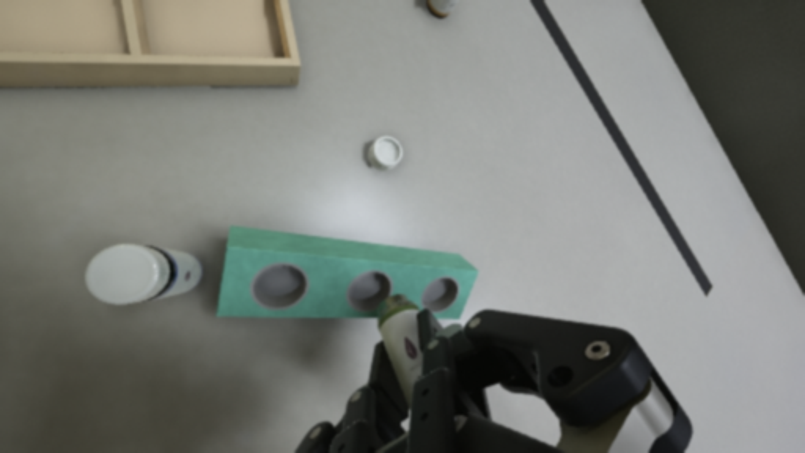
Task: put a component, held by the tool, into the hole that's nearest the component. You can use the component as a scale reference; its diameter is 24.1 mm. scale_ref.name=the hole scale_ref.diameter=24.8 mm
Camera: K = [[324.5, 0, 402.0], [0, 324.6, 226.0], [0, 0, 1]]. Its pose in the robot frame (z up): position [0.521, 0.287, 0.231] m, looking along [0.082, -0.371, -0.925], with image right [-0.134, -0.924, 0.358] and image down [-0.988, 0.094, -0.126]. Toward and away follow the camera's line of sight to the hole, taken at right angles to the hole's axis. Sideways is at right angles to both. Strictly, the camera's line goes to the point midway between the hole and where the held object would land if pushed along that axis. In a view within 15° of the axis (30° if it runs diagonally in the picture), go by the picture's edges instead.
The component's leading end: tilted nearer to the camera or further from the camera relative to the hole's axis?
nearer

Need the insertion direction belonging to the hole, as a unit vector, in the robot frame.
[0.50, 0.00, -0.87]

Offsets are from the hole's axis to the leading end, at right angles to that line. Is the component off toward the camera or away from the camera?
away from the camera

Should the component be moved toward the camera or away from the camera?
toward the camera

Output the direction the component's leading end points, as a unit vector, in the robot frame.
[0.74, 0.05, -0.67]

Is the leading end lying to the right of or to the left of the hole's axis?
right

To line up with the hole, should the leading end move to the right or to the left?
left
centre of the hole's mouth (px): (370, 291)
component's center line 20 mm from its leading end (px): (406, 336)
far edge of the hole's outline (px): (378, 305)
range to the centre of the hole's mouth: 18.9 cm
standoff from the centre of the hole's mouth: 0.0122 m
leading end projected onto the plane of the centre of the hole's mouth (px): (385, 292)
